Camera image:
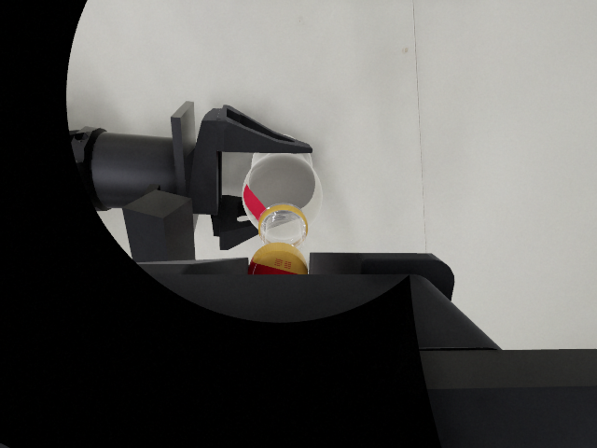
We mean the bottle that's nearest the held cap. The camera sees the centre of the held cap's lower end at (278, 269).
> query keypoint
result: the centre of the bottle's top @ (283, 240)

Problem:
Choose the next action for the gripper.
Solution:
Tilt the held cap's back end 17° away from the camera, pivoting on its leading end. Shift the held cap 3 mm right and 2 mm towards the camera. Then slide it straight on.
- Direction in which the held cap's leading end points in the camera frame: [-0.06, -0.24, 0.97]
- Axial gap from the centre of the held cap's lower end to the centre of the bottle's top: 24 mm
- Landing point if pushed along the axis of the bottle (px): (278, 243)
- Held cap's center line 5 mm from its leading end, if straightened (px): (278, 276)
